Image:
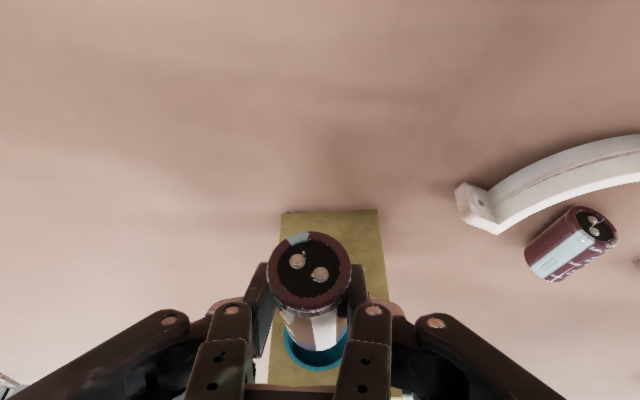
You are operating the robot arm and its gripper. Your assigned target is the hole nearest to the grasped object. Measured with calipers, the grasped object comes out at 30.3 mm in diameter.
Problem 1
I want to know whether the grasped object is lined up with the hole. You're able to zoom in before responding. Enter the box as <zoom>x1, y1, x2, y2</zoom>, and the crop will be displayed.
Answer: <zoom>210, 200, 400, 390</zoom>
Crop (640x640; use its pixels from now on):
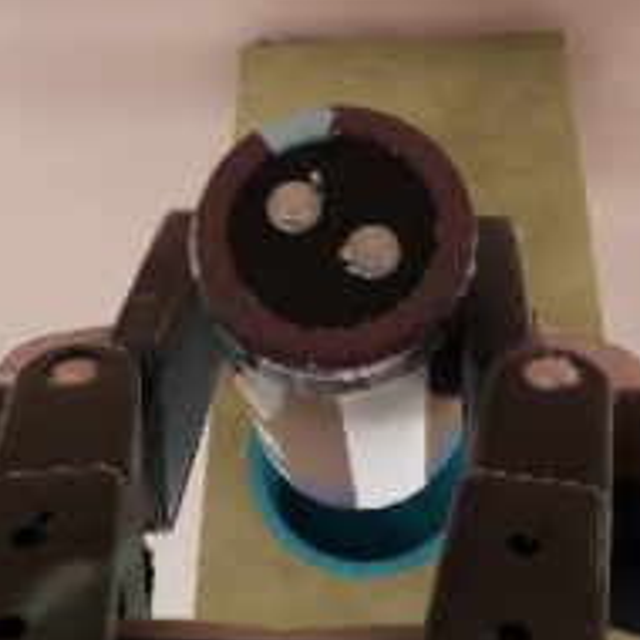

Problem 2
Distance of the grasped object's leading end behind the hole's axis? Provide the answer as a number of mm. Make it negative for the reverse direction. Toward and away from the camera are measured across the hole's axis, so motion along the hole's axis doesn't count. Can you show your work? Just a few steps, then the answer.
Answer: Leading end at [360, 401], hole at [368, 447]
Gap along the axis ≈ 13.1 mm
Pushed straight in, it lands at [367, 434]
Its miss has a component of 12.3 px away from the viewer
Scale that way ≈ 6.47 px/mm
Offset = 12.3 / 6.47 = 1.9 mm
=> 1.9

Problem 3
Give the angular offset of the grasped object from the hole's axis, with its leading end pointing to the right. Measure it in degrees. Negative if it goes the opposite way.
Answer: -1

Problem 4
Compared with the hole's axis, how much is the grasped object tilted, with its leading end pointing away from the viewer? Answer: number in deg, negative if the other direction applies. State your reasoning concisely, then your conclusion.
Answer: Leading end at [360, 401]
50 mm back along its center line: [338, 264]
If it were straight, that would be at [322, 228]
The difference has a component of 37.8 px toward the viewer
At about 7.83 px/mm, that's 37.8 / 7.83 = 4.8 mm
Its rear end leans asin(4.8 / 50) = 6° that way, so its leading end points away from the viewer
=> 6

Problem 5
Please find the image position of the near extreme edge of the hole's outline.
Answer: [392, 558]

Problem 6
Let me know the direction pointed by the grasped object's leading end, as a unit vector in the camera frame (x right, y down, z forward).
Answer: [0.04, 0.57, 0.82]

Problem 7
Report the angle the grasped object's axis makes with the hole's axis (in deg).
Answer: 6
